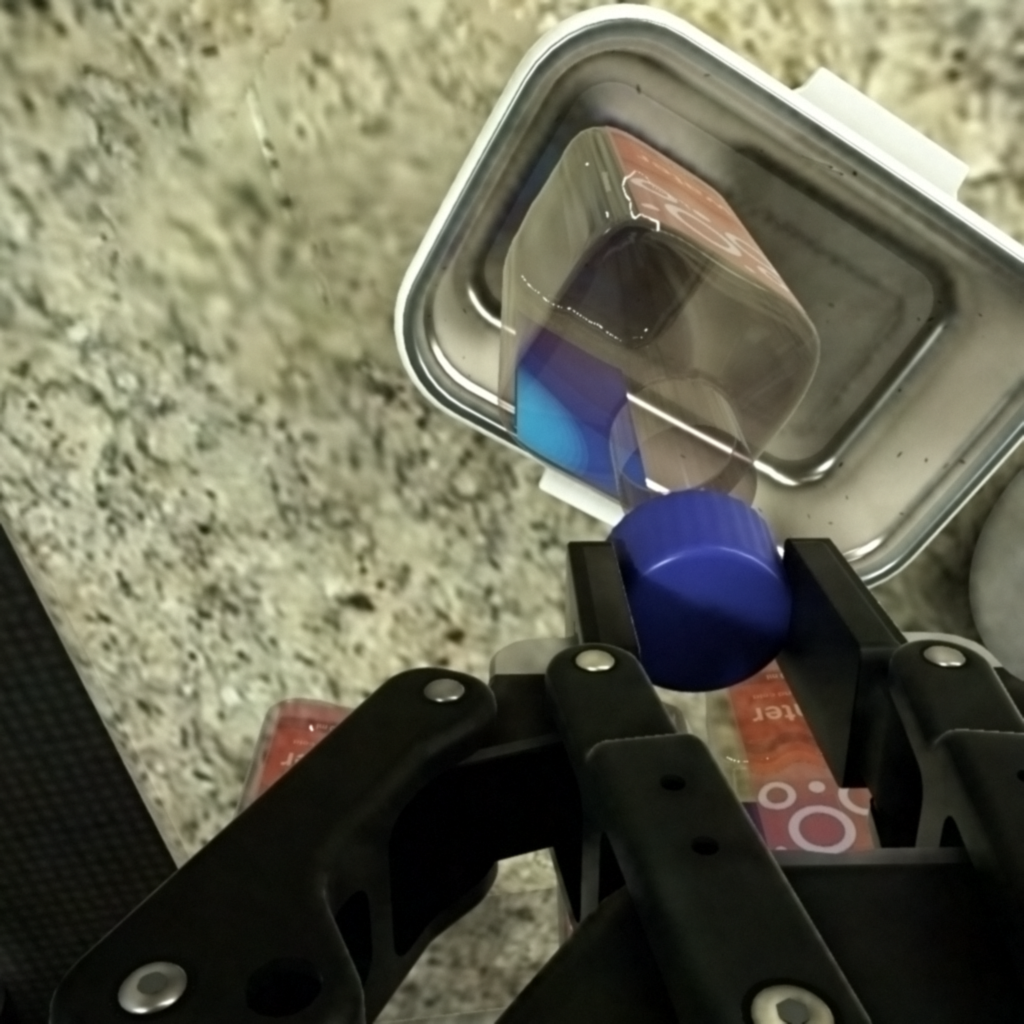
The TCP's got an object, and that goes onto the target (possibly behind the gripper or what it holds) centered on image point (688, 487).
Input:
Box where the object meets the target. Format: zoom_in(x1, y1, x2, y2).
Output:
zoom_in(480, 370, 830, 720)
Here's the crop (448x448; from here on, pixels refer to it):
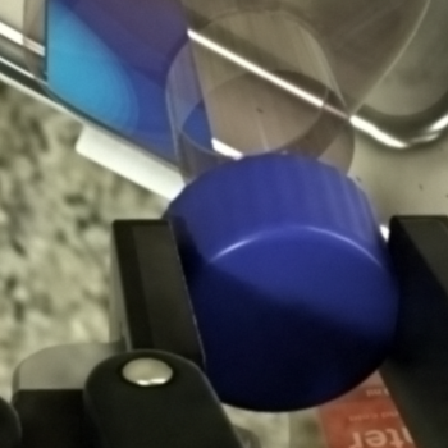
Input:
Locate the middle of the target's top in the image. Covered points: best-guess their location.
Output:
[266, 150]
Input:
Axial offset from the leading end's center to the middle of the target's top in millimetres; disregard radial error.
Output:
17.3 mm
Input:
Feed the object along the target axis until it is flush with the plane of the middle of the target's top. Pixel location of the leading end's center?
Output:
[248, 187]
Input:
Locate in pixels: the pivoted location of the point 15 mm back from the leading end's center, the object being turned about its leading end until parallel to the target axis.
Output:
[281, 316]
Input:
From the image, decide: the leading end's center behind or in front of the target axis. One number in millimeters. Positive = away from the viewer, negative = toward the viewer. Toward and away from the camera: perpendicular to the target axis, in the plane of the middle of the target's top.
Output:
5.3
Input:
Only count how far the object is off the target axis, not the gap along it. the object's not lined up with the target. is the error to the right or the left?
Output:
to the left
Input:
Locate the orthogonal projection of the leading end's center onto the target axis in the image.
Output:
[284, 212]
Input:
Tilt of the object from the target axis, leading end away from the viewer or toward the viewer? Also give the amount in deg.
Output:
toward, 2 deg
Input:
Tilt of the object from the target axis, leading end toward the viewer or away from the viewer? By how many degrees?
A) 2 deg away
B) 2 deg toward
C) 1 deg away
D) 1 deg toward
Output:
B
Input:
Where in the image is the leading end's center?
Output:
[265, 251]
